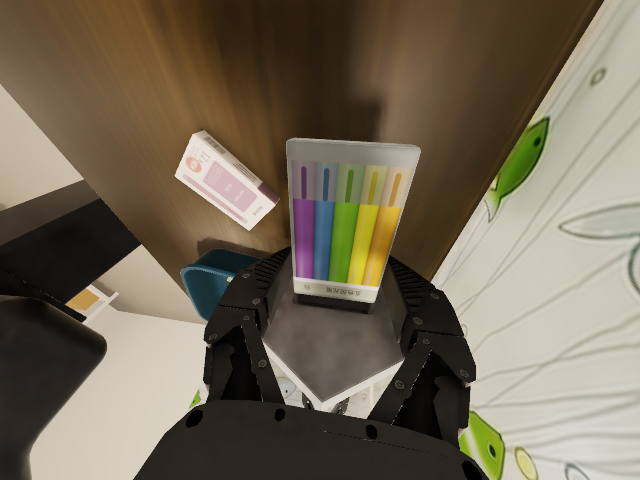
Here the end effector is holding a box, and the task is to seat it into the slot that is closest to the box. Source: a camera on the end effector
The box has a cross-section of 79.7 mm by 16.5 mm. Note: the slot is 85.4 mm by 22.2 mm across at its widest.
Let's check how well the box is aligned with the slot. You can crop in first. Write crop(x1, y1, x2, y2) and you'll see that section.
crop(230, 140, 470, 380)
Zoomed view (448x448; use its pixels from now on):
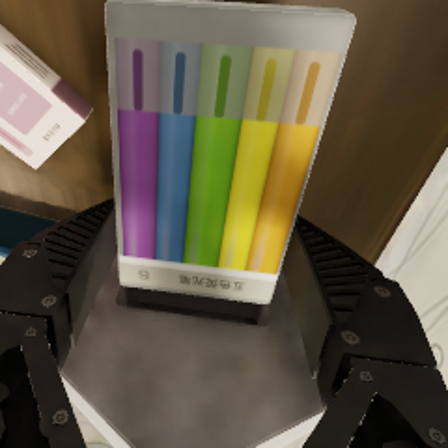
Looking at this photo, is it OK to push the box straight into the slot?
Not yet. Swing the box's tail end 8° toward the viewer, pivoting on its leading end. Then guide it straight in.
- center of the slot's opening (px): (192, 297)
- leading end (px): (194, 285)
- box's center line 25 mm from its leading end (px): (198, 251)
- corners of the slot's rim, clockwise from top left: (123, 271), (267, 290), (270, 327), (114, 305)
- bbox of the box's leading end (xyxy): [119, 265, 269, 306]
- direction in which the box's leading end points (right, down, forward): [-0.04, 0.84, 0.55]
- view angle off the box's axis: 41°
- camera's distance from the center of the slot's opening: 20.9 cm
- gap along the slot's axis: 14.0 mm
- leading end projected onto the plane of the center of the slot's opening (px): (192, 299)
